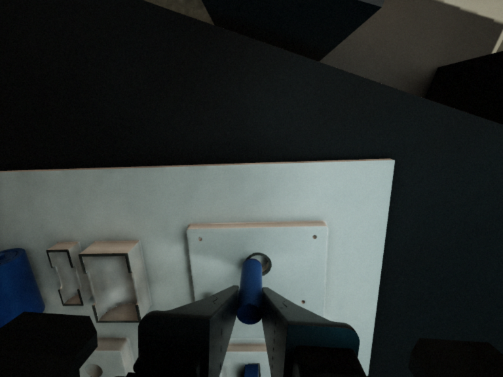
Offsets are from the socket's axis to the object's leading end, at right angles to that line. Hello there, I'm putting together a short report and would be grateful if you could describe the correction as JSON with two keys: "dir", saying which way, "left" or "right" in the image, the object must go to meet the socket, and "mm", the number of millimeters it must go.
{"dir": "right", "mm": 4.9}
